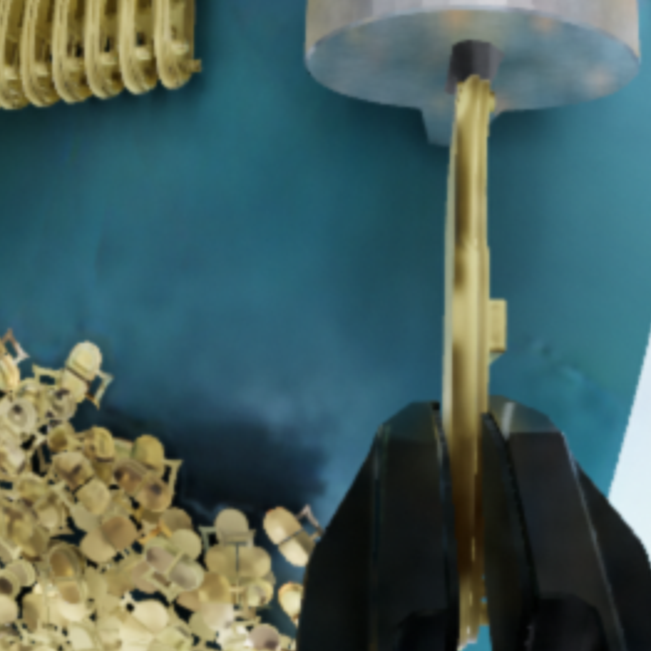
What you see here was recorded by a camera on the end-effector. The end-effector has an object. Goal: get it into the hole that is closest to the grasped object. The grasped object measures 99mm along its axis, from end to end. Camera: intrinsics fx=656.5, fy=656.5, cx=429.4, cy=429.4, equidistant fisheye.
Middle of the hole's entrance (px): x=472, y=71
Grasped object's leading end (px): x=471, y=90
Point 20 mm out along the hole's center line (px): x=471, y=173
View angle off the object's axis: 60°
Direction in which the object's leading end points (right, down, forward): [0.02, -1.00, 0.00]
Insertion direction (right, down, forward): [0.01, -0.97, -0.23]
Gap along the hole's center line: 3.9 mm
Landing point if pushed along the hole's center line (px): x=471, y=71
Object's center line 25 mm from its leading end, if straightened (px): x=470, y=221

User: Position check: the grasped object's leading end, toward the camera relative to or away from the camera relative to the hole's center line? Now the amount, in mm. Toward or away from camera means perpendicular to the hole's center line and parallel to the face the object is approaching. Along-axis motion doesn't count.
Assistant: Toward, 0.2 mm

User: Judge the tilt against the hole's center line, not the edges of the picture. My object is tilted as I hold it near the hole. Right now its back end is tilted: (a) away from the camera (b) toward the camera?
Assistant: b
